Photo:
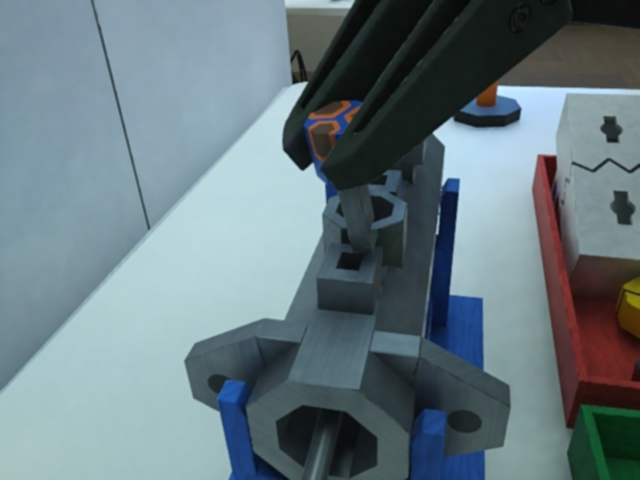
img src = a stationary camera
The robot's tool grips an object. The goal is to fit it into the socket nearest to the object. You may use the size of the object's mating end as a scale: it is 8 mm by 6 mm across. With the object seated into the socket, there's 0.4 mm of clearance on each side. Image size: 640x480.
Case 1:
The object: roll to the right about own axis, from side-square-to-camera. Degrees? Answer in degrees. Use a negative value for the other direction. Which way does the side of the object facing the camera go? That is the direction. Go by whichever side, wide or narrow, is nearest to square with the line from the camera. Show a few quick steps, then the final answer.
Across its bottom, its midline runs from [355, 243] to [375, 244]
Square to the camera, that would run from [355, 246] to [375, 241]
So it's rolled about 22° to the left
So: -22

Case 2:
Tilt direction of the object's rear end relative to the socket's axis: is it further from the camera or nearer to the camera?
nearer

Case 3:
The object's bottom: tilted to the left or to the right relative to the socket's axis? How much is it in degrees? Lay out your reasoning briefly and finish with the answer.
Bottom at [365, 244]
30 mm back along its center line: [346, 157]
If it were straight, that would be at [364, 148]
The difference has a component of 18.7 px to the left
At about 3.82 px/mm, that's 18.7 / 3.82 = 4.9 mm
Its rear end leans asin(4.9 / 30) = 9° that way, so its bottom points to the right
So: right, 9°

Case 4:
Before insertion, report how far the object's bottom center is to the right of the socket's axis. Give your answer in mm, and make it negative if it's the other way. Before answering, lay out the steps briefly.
Bottom at [365, 244], socket at [350, 261]
Gap along the axis ≈ 1.7 mm
Pushed straight in, it lands at [365, 248]
Its miss has a component of 15.5 px to the right
Scale that way ≈ 3.46 px/mm
Offset = 15.5 / 3.46 = 4.5 mm
So: 4.5

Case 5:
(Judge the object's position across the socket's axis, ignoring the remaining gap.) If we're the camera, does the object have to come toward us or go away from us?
toward us

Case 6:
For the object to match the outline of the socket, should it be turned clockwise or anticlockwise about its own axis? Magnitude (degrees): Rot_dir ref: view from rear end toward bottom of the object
anticlockwise, 5°

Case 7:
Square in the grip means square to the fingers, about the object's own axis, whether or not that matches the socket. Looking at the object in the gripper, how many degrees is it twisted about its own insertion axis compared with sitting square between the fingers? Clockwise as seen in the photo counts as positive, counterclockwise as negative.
-35°

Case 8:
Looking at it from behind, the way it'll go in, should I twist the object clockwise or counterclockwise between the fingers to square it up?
clockwise

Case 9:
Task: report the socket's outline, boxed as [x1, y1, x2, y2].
[335, 251, 364, 271]

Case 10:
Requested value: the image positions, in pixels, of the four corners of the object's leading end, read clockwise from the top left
[358, 234], [378, 235], [372, 253], [352, 252]

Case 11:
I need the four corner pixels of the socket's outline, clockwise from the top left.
[341, 251], [364, 253], [359, 271], [335, 268]

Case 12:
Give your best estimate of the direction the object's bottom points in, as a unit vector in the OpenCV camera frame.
[0.22, 0.75, 0.62]

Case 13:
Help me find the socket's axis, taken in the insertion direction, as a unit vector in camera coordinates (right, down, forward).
[0.05, 0.85, 0.53]

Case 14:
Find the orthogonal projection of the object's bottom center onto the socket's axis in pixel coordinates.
[350, 256]
